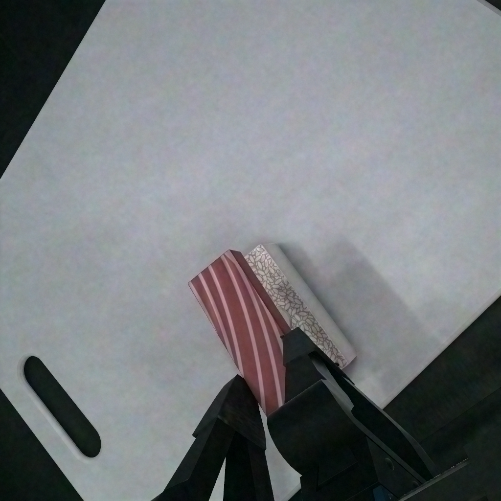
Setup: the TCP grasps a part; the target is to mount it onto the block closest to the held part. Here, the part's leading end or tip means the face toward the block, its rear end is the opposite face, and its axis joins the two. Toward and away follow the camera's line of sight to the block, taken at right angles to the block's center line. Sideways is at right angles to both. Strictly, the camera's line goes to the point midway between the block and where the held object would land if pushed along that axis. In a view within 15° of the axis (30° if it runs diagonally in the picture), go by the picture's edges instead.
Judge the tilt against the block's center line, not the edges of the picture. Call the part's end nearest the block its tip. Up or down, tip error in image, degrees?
Down 9°
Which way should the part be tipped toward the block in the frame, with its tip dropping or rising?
rising
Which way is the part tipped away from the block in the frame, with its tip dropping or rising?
dropping
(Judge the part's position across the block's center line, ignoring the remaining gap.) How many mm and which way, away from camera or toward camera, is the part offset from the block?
9.1 mm toward the camera.
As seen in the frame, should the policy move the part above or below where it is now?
Above
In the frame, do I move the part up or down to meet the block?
up
